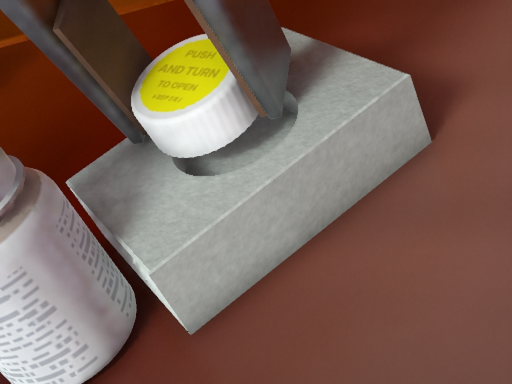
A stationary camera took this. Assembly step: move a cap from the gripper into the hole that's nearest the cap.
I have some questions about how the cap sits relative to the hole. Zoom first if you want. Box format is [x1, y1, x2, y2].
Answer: [110, 0, 380, 270]
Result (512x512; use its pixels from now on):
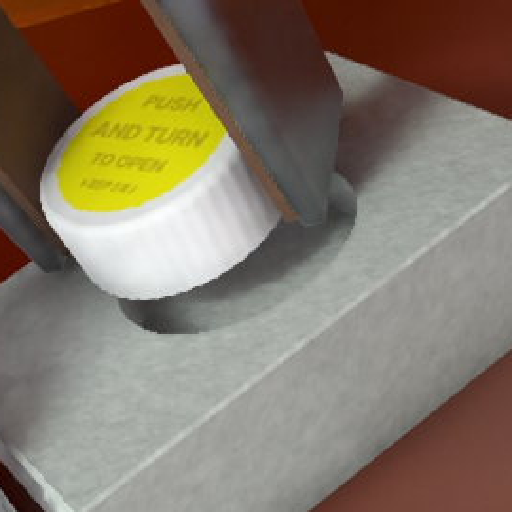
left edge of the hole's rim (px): (119, 305)
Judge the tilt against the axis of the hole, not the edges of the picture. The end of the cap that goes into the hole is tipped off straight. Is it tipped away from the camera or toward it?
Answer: away
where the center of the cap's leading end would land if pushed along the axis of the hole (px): (195, 225)
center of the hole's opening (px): (234, 245)
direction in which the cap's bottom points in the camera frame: [0.40, 0.62, 0.67]
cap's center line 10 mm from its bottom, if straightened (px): (160, 159)
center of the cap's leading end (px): (186, 209)
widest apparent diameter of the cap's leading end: 237 px
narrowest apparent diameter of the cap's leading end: 138 px
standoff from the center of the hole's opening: 0.32 cm
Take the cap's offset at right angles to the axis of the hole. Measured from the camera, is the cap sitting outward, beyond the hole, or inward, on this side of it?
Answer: Outward
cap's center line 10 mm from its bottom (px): (158, 164)
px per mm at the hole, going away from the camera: 3.4
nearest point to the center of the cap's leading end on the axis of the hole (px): (226, 229)
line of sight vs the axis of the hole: 59°
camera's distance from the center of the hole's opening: 22.7 cm
